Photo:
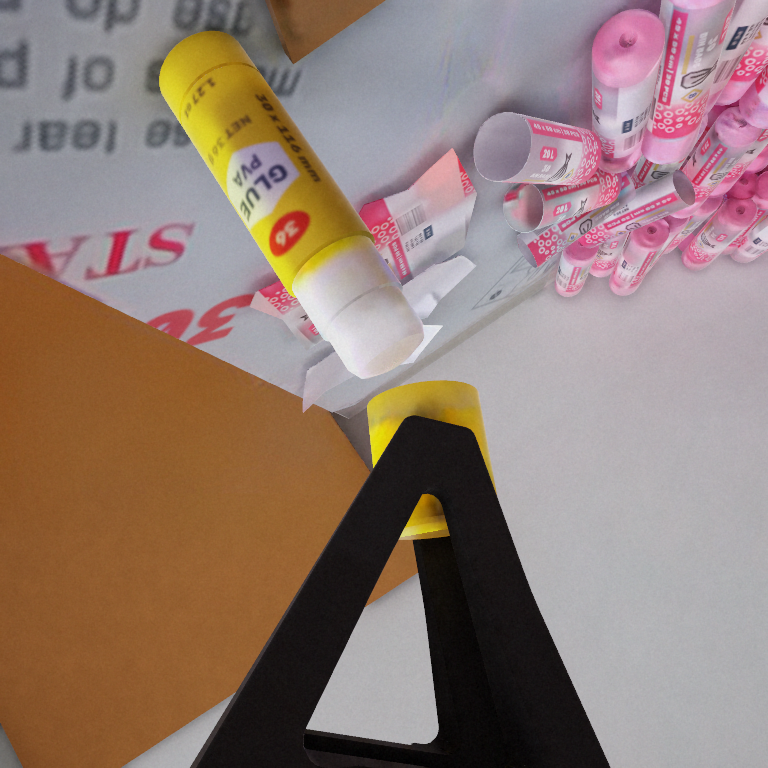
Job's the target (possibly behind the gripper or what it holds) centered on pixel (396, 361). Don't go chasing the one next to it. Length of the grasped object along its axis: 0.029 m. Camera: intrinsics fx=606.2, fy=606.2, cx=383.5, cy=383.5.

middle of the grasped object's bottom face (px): (422, 402)
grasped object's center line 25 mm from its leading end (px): (438, 511)
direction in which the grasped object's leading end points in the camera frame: [-0.11, -0.92, 0.37]
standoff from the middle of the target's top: 12 mm
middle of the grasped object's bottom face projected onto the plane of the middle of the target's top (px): (395, 361)
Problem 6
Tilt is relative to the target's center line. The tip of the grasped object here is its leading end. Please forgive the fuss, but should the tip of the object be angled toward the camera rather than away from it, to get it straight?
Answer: Yes
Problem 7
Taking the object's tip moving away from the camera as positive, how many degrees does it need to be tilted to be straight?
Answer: -12°
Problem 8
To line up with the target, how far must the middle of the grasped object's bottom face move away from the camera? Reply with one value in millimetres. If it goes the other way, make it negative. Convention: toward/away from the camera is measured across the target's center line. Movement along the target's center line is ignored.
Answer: 0
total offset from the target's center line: 0 mm
